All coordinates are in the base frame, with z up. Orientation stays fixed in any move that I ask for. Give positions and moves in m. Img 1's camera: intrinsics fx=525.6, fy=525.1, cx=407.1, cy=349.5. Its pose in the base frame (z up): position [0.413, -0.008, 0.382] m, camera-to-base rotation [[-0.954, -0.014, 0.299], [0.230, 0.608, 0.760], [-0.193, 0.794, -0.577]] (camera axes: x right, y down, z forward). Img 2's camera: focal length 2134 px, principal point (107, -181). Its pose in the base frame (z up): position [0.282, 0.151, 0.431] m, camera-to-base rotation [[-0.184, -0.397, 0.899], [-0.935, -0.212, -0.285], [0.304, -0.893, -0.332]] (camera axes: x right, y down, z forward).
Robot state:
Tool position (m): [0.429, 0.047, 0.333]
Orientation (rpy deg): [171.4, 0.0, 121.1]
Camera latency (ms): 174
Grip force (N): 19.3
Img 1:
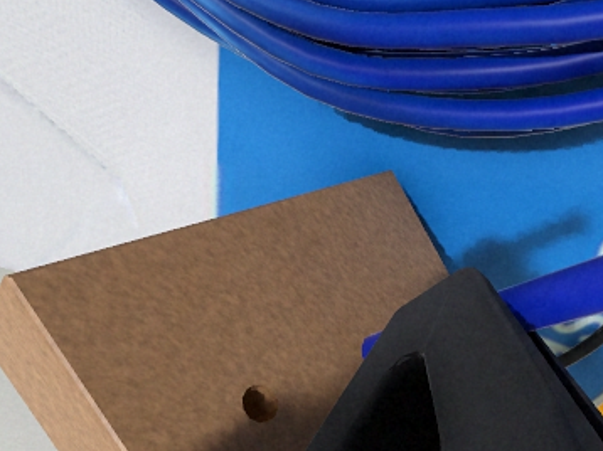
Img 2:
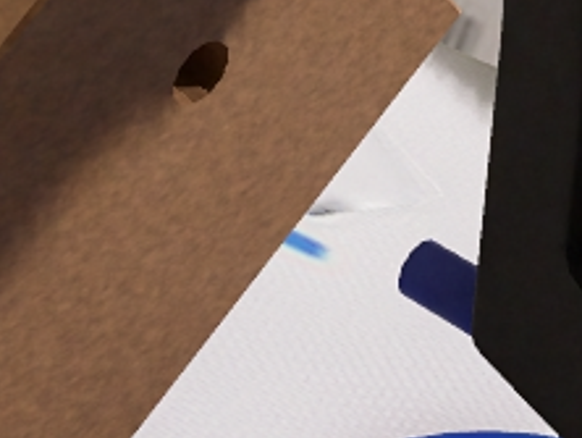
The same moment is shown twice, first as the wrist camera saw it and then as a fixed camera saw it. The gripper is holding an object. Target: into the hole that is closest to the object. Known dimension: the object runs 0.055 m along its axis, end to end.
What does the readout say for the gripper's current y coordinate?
0.047

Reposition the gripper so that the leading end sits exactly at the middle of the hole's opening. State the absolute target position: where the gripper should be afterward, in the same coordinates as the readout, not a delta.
[0.458, 0.063, 0.334]

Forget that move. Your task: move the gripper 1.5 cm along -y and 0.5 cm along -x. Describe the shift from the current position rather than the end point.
[-0.005, -0.015, 0.000]
